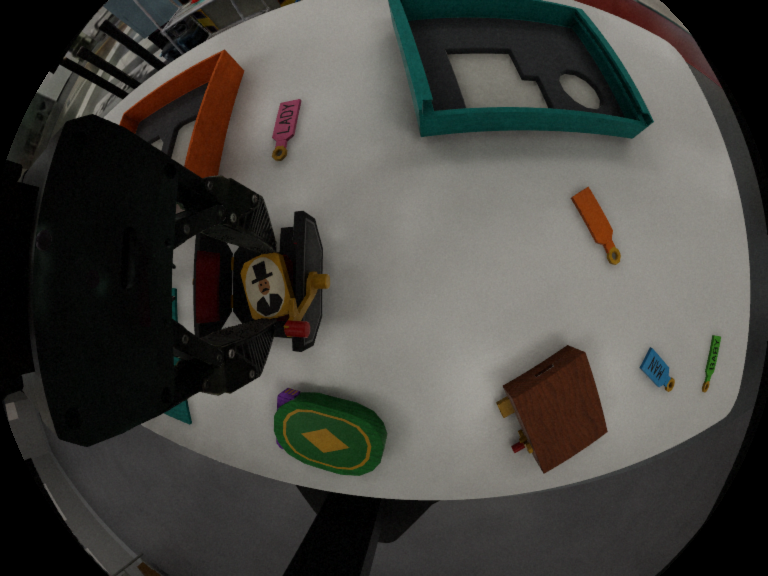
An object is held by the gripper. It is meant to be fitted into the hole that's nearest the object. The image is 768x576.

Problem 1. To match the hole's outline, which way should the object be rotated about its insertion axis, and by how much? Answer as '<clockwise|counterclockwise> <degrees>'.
clockwise 19
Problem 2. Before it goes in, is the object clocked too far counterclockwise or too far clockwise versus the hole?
counterclockwise
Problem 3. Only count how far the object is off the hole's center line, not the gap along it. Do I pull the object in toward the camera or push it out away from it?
Push it out away from the camera, 2.2 mm.
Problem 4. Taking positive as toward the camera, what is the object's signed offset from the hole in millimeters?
+2.2 mm
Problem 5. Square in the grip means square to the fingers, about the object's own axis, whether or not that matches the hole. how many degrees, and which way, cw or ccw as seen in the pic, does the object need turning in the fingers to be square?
20° cw
